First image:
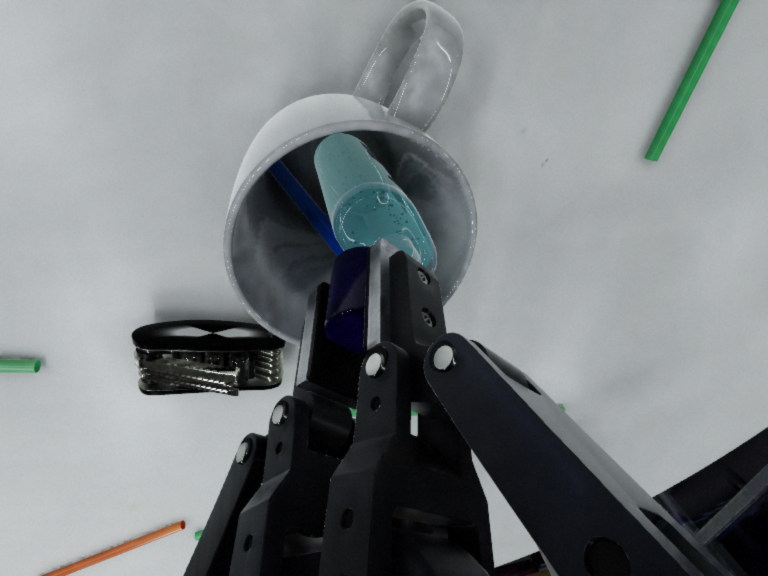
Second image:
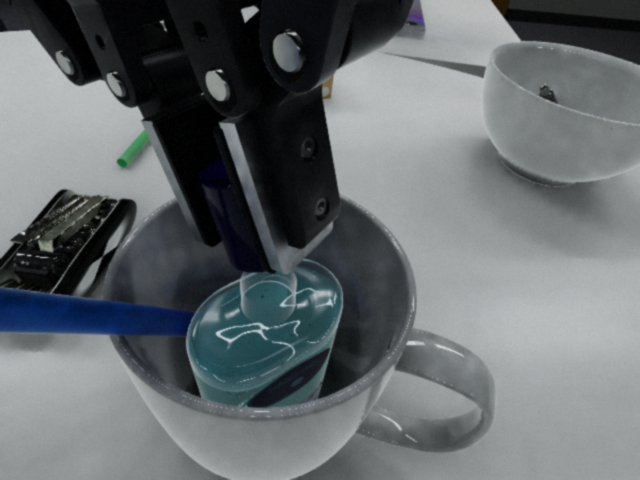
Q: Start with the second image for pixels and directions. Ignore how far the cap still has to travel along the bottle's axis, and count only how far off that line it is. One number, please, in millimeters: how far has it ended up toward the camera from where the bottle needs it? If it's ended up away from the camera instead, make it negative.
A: -12 mm
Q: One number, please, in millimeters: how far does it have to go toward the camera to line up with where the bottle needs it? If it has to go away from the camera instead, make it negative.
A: +12 mm
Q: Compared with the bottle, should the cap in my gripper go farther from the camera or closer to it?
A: It should go closer to the camera.
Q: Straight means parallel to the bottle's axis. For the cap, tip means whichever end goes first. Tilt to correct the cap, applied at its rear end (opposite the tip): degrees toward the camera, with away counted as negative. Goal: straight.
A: 12°
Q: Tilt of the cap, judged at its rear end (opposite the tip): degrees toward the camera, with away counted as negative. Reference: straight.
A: -12°
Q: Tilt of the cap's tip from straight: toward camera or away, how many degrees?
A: Toward, 12°
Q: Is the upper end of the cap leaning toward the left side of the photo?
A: Yes
